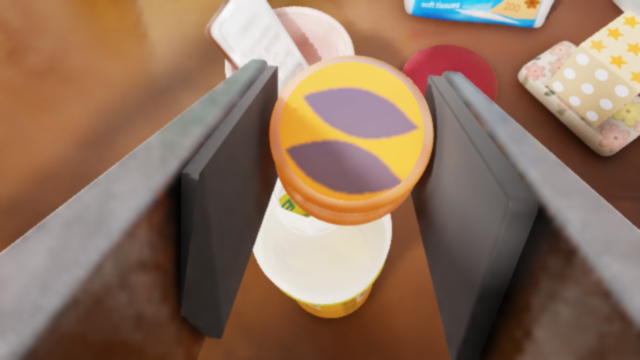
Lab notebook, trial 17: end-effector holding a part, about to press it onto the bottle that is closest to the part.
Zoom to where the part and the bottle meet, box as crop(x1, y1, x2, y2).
crop(190, 0, 520, 330)
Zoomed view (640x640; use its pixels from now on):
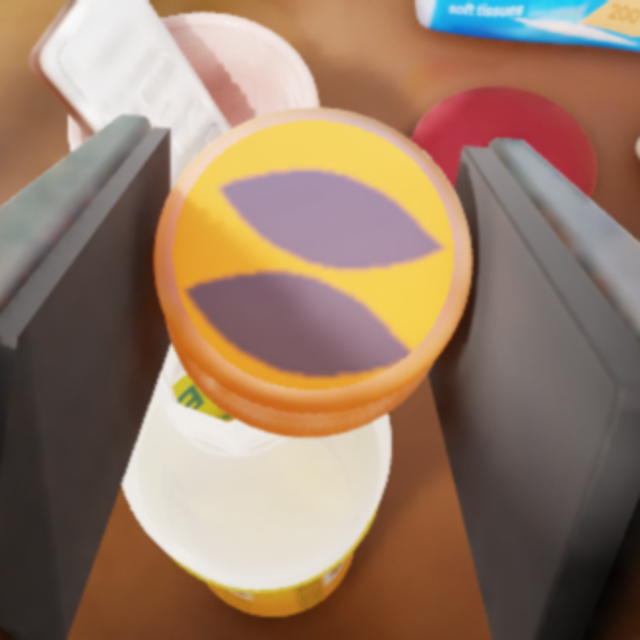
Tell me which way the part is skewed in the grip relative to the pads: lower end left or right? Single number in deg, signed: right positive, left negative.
0.1
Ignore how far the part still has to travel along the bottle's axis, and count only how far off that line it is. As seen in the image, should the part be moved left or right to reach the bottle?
Left
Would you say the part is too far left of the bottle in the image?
No
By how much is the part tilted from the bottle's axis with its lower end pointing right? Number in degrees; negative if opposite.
-0.4
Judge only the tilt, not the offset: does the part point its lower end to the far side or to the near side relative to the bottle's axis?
far side
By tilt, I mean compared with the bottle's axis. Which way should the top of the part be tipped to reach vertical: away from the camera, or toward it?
away
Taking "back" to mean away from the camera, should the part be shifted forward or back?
back
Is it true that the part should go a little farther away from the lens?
Yes
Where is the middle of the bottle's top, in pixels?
(228, 348)
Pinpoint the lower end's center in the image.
(304, 299)
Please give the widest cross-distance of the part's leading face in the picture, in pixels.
276 px
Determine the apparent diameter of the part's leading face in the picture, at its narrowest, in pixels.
267 px
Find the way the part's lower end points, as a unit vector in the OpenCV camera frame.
[0.03, 0.17, 0.98]
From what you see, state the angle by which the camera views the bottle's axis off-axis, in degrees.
21.1 degrees
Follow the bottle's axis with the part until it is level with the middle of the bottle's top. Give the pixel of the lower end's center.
(304, 380)
